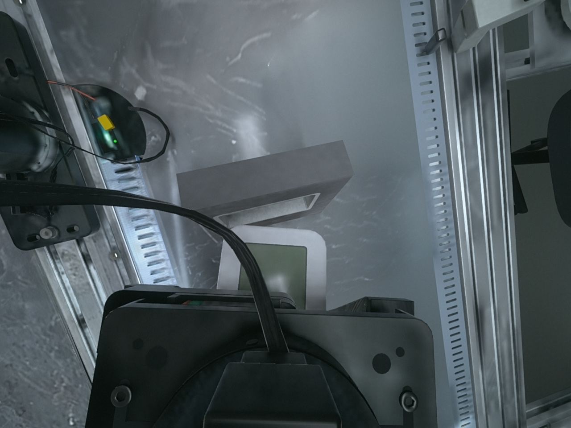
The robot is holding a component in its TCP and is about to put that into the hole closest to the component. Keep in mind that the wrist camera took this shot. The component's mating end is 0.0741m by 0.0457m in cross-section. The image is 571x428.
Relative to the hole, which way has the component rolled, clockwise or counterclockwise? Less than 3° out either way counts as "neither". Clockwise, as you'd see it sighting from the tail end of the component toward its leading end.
neither

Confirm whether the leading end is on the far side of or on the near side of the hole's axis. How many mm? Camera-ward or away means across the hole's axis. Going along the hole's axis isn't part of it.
Can't tell exactly from this view: probably between 13.0 mm to the near side and 2.0 mm to the far side. I'd look again from closer, or from another side.

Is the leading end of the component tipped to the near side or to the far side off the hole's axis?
far side

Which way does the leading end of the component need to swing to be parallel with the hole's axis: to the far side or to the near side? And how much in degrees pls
near side, 4°

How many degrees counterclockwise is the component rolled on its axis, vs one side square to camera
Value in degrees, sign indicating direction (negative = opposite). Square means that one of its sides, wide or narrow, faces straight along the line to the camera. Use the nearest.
-1

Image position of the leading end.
(275, 232)

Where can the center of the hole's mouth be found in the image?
(268, 212)

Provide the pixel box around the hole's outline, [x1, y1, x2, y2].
[217, 194, 316, 227]

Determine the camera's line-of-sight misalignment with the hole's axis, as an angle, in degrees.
76°

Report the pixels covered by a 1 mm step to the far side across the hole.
0.3

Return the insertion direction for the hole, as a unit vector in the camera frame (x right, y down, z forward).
[-0.25, -0.95, 0.21]

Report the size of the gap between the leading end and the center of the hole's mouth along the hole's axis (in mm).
18.0 mm

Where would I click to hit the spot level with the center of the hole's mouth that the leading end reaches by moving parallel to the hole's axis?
(270, 212)
